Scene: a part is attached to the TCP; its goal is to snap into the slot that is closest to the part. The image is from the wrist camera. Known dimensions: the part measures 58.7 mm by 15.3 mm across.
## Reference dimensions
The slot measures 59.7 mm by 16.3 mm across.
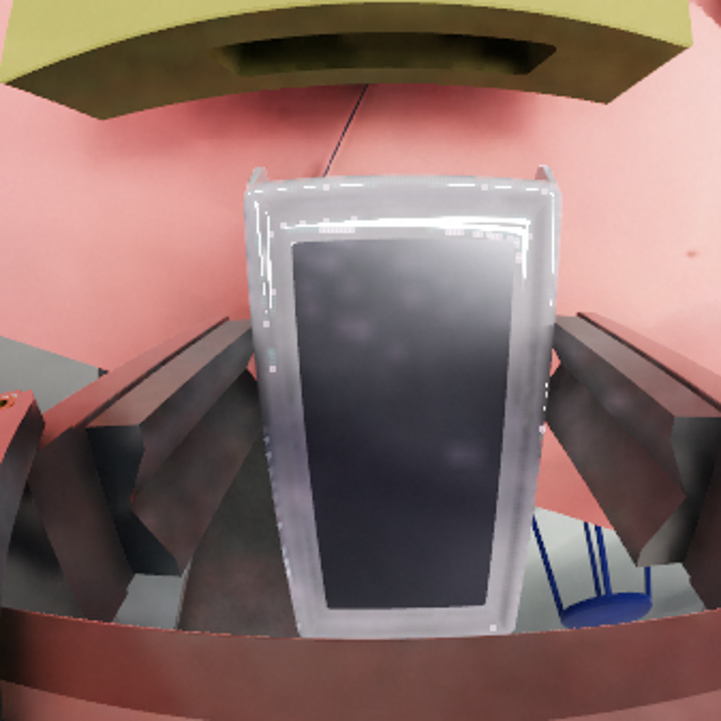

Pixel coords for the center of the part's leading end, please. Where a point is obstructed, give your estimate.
(402, 159)

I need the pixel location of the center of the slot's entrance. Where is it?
(379, 51)

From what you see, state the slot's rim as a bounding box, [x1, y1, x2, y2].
[206, 32, 556, 76]

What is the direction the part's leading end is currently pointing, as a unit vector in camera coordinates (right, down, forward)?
[0.00, -0.89, -0.45]

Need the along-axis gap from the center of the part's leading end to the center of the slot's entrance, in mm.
19.5 mm

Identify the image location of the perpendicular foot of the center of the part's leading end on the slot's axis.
(377, 148)

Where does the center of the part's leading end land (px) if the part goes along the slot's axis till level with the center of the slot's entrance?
(404, 68)

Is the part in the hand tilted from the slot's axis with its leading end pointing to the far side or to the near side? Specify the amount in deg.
Near side, 5.9 degrees

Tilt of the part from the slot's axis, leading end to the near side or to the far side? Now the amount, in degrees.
Near side, 5.9 degrees

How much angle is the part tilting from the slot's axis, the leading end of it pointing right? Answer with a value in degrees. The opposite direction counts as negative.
-1.3

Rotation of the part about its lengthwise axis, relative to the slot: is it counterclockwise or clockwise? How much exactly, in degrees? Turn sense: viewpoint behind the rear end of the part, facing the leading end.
Clockwise, 0.9 degrees

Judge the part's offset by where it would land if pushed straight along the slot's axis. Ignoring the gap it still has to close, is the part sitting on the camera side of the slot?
No

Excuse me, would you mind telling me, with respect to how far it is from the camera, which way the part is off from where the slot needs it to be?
Too far from the camera

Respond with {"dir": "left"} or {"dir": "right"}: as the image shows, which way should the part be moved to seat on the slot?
{"dir": "left"}

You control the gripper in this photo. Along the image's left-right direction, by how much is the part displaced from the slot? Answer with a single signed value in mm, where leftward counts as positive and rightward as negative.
-4.6 mm
